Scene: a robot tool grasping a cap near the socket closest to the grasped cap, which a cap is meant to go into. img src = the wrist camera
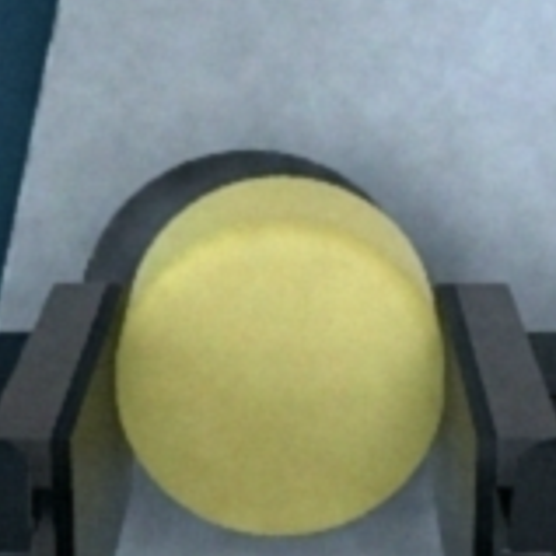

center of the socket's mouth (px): (250, 318)
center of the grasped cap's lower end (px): (281, 324)
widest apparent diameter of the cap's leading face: 306 px
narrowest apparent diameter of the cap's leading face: 290 px
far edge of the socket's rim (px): (253, 480)
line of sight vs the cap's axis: 18.5 degrees
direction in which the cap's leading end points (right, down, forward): [-0.03, -0.21, 0.98]
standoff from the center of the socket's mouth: 5.6 mm
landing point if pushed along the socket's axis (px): (280, 309)
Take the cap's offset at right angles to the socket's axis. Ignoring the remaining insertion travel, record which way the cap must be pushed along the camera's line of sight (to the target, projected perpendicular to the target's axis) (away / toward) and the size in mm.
Away, 0.8 mm
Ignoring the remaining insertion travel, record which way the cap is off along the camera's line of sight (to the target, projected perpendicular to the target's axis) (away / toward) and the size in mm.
Toward, 0.8 mm
